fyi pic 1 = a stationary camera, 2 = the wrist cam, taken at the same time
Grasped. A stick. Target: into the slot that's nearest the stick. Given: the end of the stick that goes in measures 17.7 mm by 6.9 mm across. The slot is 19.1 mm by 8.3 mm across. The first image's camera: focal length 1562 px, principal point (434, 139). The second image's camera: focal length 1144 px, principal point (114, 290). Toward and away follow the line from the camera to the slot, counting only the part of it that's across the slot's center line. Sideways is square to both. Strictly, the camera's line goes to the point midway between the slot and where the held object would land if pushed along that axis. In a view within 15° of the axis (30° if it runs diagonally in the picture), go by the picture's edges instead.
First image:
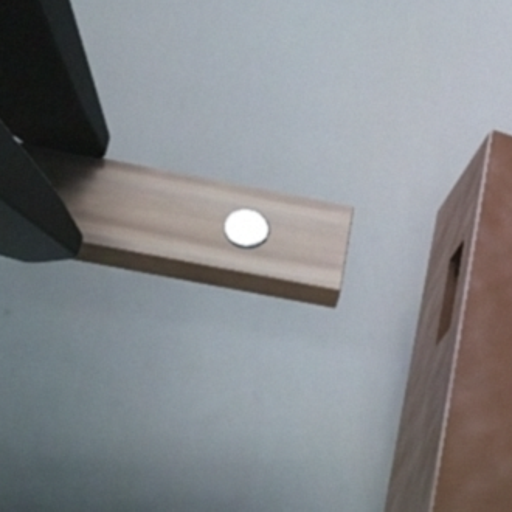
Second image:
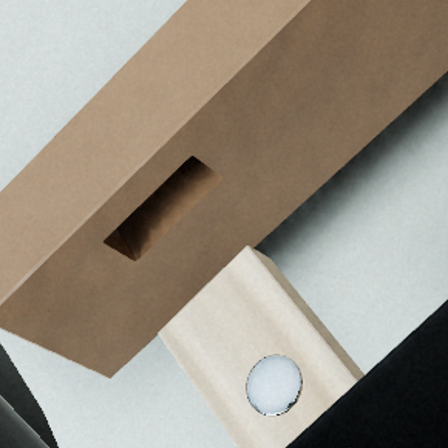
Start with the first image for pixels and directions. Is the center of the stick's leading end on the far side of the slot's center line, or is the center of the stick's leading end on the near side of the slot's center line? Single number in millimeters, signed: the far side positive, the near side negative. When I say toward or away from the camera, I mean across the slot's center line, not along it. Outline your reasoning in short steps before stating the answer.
The first image: leading end at (345, 257), slot at (449, 292)
The second image: leading end at (213, 295), slot at (162, 210)
Let g be the gap along the axis, d the offset away from the first image's camera, and s the offset downward in the first image
s ≈ -0.6 mm
In the first image it looks 19.6 mm out along the axis: 0.98 g + 0.21 d = 19.6
In the second image it looks 13.7 mm out along the axis: 0.73 g + 0.66 d + 0.16 s = 13.7
Solving: g = 20.3 mm, d = -1.6 mm
Answer: -1.6
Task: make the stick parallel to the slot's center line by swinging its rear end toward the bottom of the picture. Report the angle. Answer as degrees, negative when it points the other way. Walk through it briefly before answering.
Leading end at (345, 257)
30 mm back along its center line: (177, 225)
If it were straight, that would be at (182, 206)
The difference has a component of 19.6 px toward the bottom of the picture
At about 5.74 px/mm, that's 19.6 / 5.74 = 3.4 mm
Its rear end leans asin(3.4 / 30) = 7° that way, so its leading end points toward the top of the picture
Answer: -7
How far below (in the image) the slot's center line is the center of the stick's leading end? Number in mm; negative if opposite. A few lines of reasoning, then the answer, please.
Leading end at (345, 257), slot at (449, 292)
Gap along the axis ≈ 20.5 mm
Pushed straight in, it lands at (453, 290)
Its miss has a component of 3.3 px toward the top of the picture
Scale that way ≈ 5.56 px/mm
Offset = 3.3 / 5.56 = 0.6 mm
Answer: -0.6
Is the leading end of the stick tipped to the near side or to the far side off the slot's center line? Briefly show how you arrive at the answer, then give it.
If it were straight, the stick would be seen about 82° from end-on
It's seen about 87° from end-on
Its rear end leans 87 - 82 = 5° to the far side, so its leading end points to the near side
Answer: Near side
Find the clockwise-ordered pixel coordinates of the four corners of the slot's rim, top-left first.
(464, 238), (449, 328), (434, 348), (449, 259)
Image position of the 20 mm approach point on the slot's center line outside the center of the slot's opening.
(345, 260)
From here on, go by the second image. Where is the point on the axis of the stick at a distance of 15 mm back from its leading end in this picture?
(272, 373)
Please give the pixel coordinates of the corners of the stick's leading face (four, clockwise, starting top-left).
(156, 332), (247, 243), (270, 258), (181, 343)
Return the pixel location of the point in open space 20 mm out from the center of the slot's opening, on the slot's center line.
(217, 299)
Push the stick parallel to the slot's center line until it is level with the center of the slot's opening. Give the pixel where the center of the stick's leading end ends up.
(157, 202)
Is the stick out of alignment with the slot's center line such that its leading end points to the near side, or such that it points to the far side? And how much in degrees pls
7 degrees to the near side
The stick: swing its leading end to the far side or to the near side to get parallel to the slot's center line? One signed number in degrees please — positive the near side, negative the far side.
-7
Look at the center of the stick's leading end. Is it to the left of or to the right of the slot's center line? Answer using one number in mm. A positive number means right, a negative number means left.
-0.1
